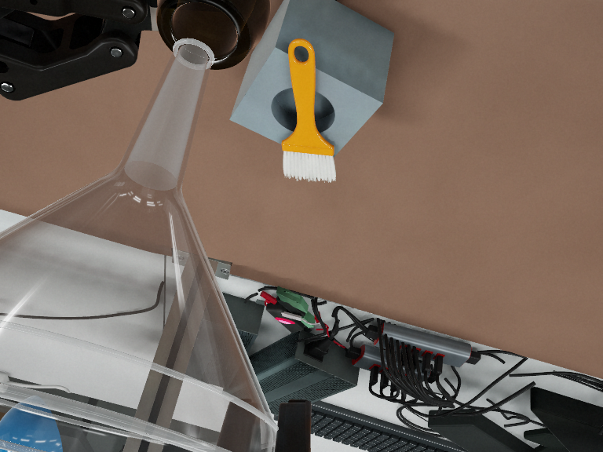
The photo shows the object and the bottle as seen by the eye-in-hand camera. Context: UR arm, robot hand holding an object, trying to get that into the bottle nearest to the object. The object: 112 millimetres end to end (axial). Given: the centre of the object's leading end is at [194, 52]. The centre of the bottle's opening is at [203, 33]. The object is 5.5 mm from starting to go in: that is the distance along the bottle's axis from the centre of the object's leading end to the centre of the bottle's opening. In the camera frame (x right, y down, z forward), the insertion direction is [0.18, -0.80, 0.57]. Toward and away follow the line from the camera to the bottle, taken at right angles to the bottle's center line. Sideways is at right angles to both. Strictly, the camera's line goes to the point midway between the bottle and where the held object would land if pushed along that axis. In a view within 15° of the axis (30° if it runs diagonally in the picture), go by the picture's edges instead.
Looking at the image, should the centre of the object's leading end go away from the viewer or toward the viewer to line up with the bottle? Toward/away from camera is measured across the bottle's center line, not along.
toward
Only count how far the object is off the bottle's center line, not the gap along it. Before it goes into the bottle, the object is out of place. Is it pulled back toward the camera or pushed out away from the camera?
Pushed out
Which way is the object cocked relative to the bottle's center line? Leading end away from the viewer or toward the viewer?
toward
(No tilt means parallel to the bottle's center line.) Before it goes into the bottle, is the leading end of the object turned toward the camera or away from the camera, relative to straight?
toward
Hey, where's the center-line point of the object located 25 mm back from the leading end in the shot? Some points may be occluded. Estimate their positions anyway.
[169, 121]
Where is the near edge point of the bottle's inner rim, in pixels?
[213, 7]
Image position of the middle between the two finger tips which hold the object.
[271, 443]
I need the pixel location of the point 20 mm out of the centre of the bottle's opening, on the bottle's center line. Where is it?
[184, 80]
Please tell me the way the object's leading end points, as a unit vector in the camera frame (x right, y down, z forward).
[0.20, -0.87, 0.46]
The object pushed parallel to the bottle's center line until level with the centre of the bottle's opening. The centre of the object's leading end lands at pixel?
[199, 39]
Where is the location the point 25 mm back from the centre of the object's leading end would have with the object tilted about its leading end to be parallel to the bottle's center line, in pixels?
[169, 113]
